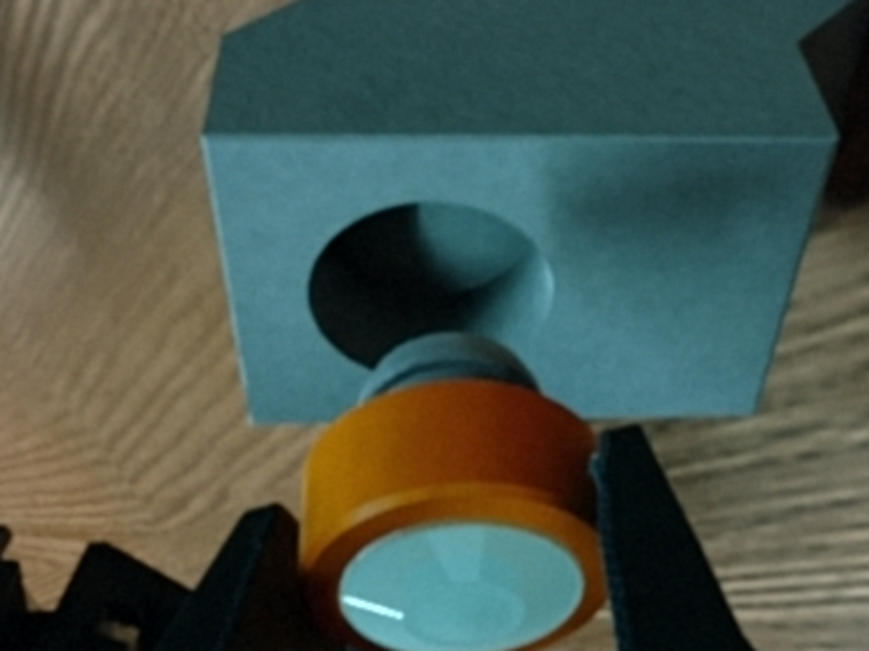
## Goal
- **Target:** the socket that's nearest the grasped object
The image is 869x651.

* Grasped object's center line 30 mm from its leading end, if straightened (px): (461, 614)
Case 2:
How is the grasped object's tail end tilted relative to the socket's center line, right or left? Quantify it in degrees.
Right, 1°
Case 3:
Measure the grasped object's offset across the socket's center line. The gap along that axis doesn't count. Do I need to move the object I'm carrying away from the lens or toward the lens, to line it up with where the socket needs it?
I need to move it away from the lens.
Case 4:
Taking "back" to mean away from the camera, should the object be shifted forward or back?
back
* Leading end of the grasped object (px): (450, 386)
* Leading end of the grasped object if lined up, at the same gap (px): (435, 444)
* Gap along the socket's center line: 26.1 mm
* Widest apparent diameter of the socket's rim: 245 px
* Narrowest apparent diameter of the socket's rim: 179 px
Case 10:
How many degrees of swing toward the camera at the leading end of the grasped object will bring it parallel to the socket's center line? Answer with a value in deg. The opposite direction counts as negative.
0
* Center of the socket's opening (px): (430, 297)
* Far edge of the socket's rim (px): (434, 381)
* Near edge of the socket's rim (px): (426, 201)
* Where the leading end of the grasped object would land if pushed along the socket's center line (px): (444, 239)
